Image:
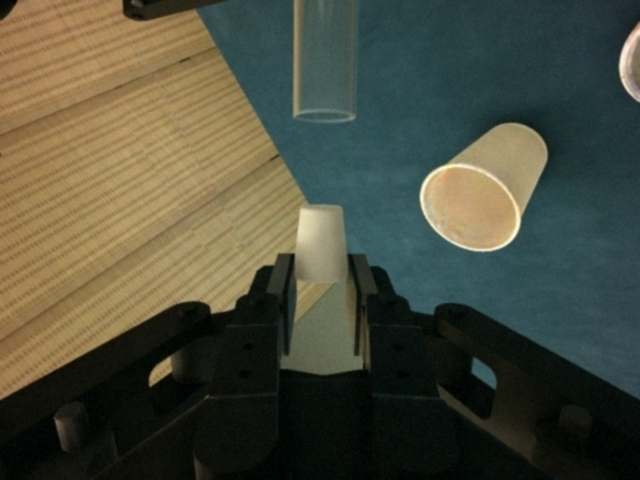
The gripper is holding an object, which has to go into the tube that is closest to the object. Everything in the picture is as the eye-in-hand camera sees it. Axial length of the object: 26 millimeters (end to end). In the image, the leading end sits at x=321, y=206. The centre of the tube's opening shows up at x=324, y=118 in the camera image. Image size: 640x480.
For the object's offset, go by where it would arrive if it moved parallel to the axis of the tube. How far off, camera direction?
8.2 mm too far from the camera.
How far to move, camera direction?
8.2 mm toward the camera.
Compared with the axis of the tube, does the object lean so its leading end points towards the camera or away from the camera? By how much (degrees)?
4° towards
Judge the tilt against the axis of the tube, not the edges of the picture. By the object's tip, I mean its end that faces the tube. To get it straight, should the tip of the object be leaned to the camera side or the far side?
Lean it 4° to the far side.
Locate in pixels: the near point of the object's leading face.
x=321, y=208
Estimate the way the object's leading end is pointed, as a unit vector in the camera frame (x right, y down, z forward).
[0.01, -0.98, -0.19]
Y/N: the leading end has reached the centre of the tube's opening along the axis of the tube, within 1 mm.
No
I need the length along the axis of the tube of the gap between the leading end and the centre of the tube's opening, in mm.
29.8
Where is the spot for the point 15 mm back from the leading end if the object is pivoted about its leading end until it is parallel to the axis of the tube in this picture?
x=320, y=247
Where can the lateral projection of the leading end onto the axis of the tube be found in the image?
x=323, y=207
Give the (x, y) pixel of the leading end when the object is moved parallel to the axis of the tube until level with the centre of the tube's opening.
x=322, y=122
